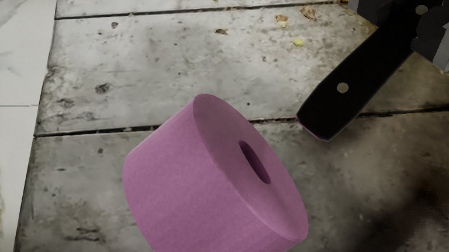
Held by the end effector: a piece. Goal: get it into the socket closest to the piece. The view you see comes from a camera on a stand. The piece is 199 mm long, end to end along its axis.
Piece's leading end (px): (307, 130)
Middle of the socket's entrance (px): (254, 161)
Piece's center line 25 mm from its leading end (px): (355, 83)
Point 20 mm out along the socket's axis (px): (294, 132)
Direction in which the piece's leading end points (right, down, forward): [-0.71, 0.70, 0.03]
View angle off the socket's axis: 72°
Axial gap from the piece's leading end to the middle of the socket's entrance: 25.1 mm
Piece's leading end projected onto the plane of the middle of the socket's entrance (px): (255, 167)
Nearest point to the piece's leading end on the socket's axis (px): (304, 124)

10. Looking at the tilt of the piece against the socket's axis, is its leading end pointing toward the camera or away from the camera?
Toward

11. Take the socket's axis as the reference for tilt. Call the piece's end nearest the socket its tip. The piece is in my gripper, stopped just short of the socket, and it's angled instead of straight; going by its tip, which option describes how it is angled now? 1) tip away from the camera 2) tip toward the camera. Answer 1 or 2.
2

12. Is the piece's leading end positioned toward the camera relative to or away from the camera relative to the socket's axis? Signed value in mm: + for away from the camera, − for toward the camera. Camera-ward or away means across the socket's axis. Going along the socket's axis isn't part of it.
-3.3

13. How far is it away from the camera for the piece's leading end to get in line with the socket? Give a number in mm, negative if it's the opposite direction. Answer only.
3.3

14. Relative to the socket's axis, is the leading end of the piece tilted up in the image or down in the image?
Down

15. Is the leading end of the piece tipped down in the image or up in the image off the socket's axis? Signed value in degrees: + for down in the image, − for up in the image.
8
